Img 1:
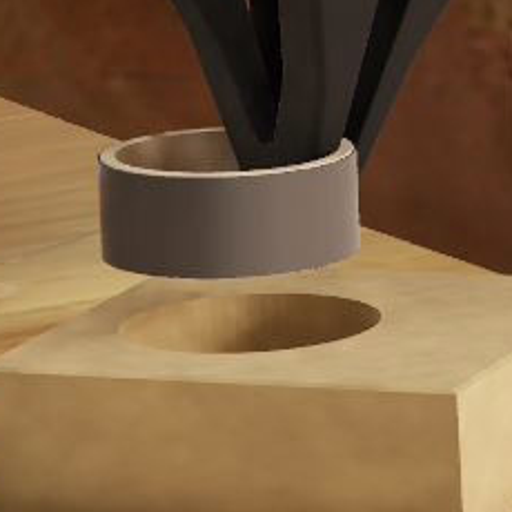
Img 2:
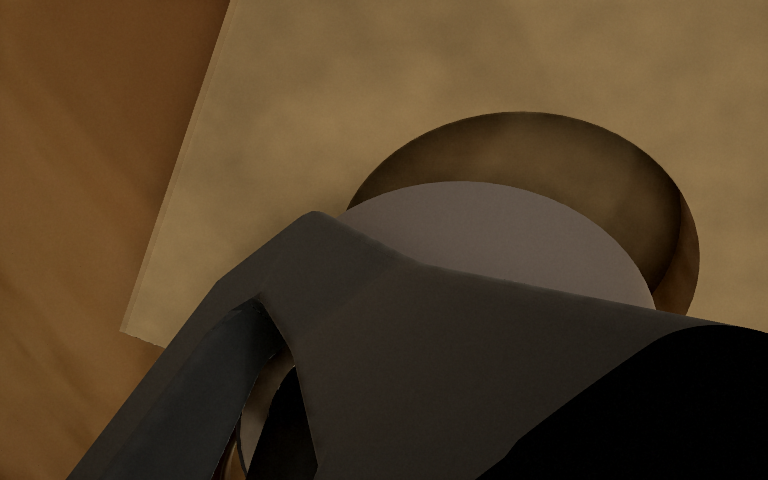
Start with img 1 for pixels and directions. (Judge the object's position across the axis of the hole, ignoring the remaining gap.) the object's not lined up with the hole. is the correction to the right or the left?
to the right
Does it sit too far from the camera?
Yes.
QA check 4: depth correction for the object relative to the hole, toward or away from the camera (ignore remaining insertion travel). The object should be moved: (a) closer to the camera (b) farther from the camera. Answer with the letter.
a
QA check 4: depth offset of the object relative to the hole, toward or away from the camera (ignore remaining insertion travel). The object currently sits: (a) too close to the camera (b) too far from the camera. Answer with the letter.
b
